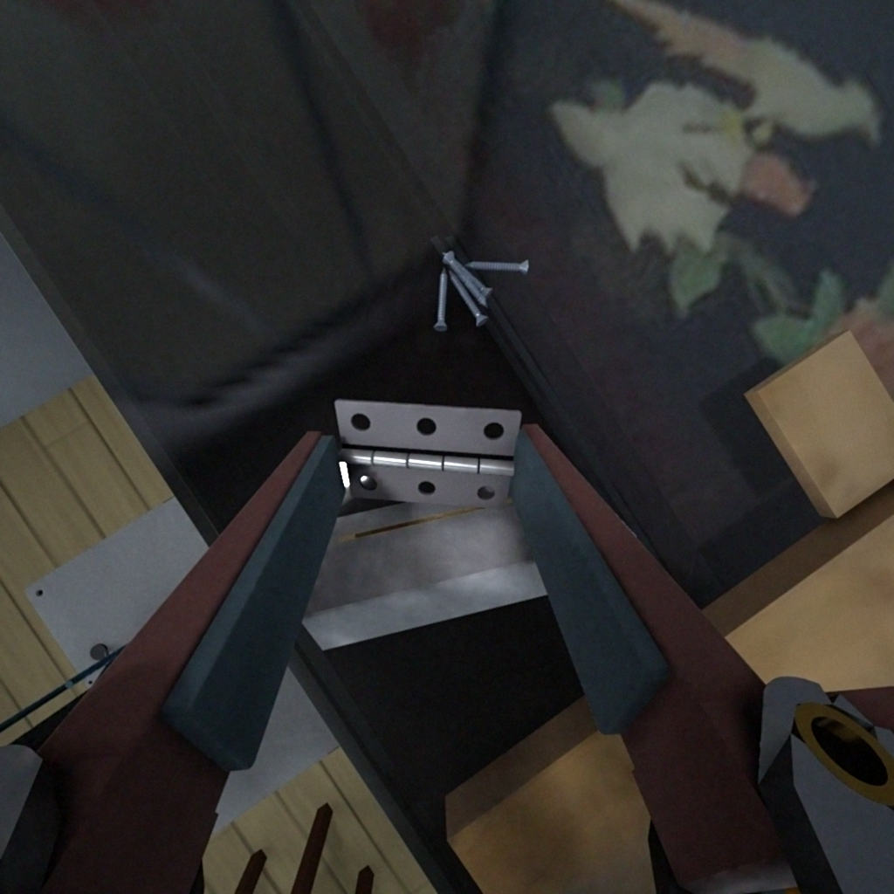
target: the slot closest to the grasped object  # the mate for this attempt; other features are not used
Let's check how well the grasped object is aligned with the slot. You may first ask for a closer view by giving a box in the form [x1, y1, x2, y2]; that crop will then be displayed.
[300, 330, 570, 600]
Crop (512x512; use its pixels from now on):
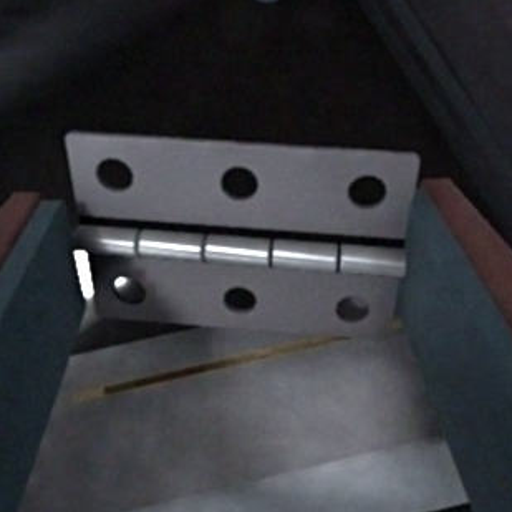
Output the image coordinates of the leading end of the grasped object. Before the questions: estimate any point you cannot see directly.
x=240, y=326
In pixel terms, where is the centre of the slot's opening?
x=247, y=358
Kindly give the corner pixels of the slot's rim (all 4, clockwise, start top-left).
x=103, y=387, x=386, y=321, x=389, y=329, x=102, y=396
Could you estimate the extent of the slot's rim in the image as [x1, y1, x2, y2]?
[102, 321, 389, 396]
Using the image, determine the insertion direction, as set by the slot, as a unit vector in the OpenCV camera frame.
[0.16, 0.84, 0.52]
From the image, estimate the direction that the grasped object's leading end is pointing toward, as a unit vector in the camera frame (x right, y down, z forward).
[-0.03, 0.86, 0.52]
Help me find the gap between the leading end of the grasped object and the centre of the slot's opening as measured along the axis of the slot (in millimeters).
6.5
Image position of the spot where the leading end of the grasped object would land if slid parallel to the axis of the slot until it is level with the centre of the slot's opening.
x=247, y=355
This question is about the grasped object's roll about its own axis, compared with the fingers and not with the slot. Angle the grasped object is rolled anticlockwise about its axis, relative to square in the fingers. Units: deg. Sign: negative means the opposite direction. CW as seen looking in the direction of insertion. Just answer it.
-9
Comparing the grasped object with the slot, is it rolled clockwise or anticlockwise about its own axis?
clockwise
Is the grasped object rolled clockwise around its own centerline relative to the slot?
yes
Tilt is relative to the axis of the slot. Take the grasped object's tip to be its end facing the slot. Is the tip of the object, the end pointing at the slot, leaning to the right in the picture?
No
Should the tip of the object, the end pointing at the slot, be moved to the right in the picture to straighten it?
Yes
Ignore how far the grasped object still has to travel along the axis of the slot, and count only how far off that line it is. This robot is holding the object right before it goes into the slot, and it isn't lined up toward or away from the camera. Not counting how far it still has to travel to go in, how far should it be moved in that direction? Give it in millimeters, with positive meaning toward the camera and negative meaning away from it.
+0.7 mm
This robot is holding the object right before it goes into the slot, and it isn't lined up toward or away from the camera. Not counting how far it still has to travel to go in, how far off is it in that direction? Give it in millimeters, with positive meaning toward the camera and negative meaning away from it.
-0.7 mm
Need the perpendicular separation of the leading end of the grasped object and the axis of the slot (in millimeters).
0.7
